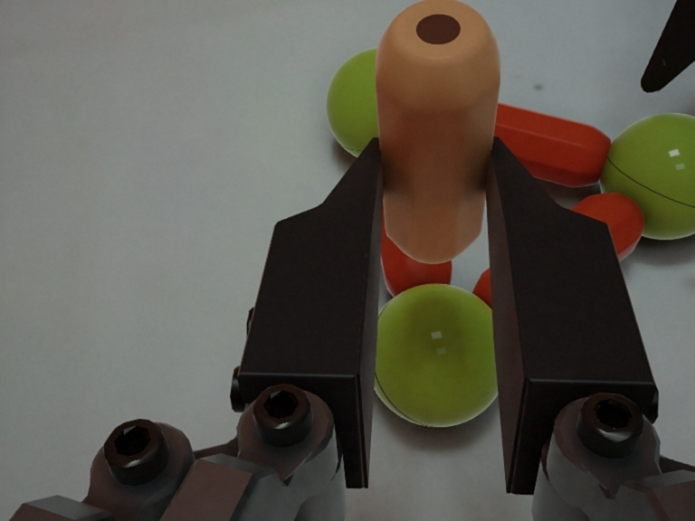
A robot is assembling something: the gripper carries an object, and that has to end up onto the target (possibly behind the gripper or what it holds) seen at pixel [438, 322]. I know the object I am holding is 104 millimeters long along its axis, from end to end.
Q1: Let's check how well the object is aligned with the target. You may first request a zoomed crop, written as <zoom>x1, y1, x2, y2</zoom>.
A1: <zoom>310, 190, 540, 420</zoom>
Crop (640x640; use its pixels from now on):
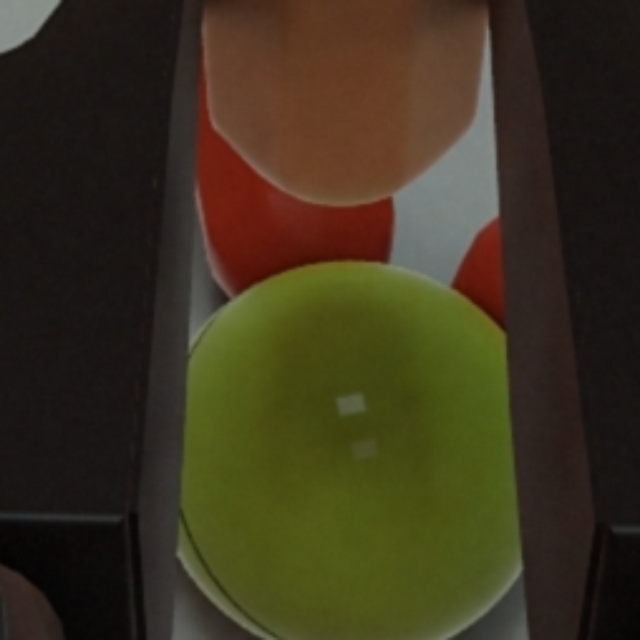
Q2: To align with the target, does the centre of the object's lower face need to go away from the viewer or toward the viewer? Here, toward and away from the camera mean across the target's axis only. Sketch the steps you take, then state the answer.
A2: Bottom at [335, 313], target at [357, 368]
Gap along the axis ≈ 2.4 mm
Pushed straight on, it lands at [334, 327]
Its miss has a component of 38.5 px away from the viewer
Scale that way ≈ 10.95 px/mm
Offset = 38.5 / 10.95 = 3.5 mm
Final answer: Toward
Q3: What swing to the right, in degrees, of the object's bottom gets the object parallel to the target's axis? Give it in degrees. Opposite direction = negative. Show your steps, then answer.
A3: Bottom at [335, 313]
30 mm back along its center line: [340, 101]
If it were straight, that would be at [346, 101]
The difference has a component of 6.2 px to the left
At about 14.79 px/mm, that's 6.2 / 14.79 = 0.4 mm
Its tail end leans asin(0.4 / 30) = 1° that way, so its bottom points to the right
Final answer: -1
